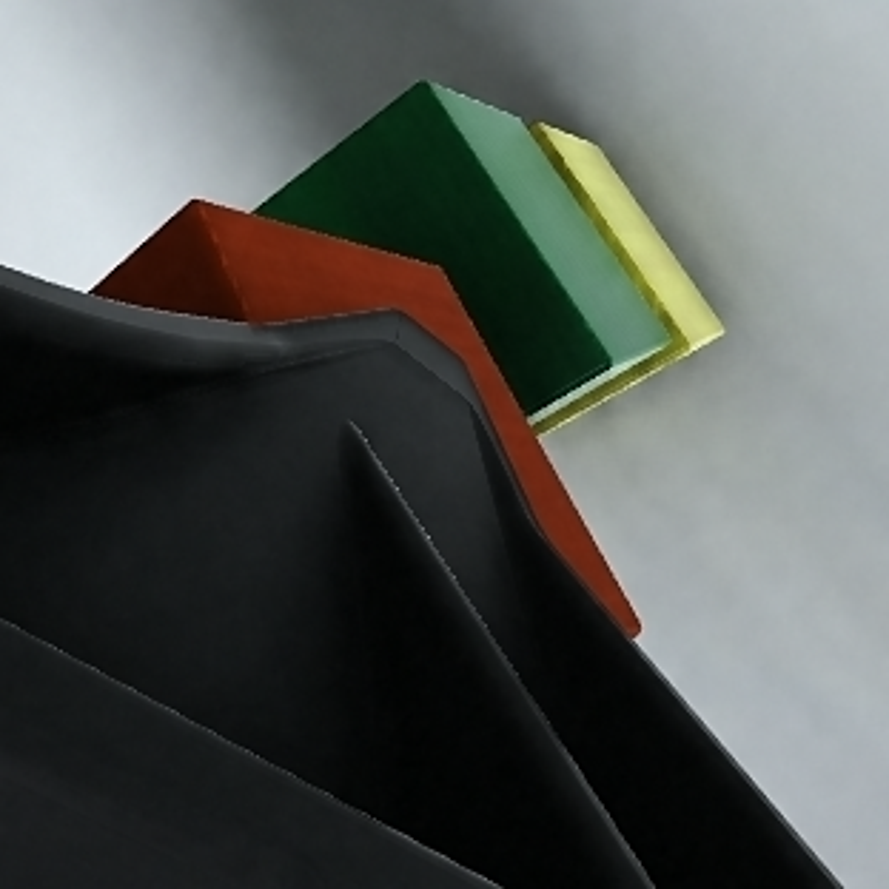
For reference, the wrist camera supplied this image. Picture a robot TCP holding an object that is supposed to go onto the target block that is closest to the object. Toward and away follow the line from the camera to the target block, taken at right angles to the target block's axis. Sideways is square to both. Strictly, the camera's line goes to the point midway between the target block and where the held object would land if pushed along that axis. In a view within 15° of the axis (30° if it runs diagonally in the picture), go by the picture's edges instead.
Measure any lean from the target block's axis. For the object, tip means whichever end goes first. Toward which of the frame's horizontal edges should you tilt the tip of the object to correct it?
Toward the top edge
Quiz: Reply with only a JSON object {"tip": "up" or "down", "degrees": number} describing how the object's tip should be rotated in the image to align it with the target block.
{"tip": "up", "degrees": 11}
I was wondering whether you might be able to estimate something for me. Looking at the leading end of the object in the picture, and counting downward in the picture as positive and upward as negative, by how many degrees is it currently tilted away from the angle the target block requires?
+11°
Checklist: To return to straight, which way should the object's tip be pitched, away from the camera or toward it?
The tip should be pitched 6° away from the camera.
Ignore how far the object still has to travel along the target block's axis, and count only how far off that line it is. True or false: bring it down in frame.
False
